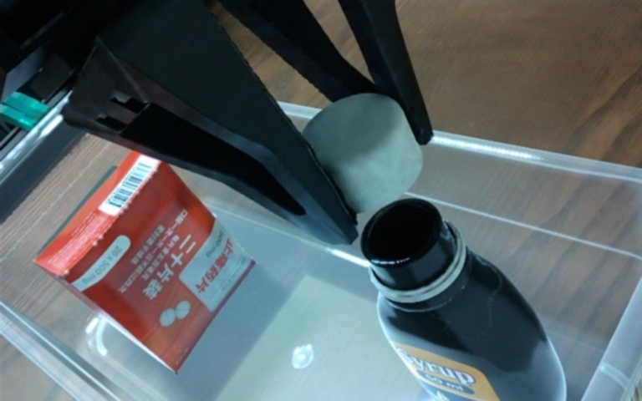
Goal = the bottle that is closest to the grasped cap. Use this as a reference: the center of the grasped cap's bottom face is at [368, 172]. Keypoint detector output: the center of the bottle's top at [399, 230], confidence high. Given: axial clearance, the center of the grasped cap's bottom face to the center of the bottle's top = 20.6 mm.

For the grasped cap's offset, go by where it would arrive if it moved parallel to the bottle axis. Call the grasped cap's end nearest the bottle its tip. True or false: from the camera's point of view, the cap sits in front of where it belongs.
False
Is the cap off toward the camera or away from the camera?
away from the camera
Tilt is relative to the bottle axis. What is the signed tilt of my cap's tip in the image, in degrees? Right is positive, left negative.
-4°
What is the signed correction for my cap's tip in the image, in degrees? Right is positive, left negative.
4°
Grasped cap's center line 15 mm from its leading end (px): [348, 131]
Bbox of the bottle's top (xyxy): [360, 196, 440, 267]
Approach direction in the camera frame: [0.44, 0.62, 0.65]
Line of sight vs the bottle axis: 44 degrees
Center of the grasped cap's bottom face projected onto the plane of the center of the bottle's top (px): [397, 219]
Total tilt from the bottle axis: 4 degrees
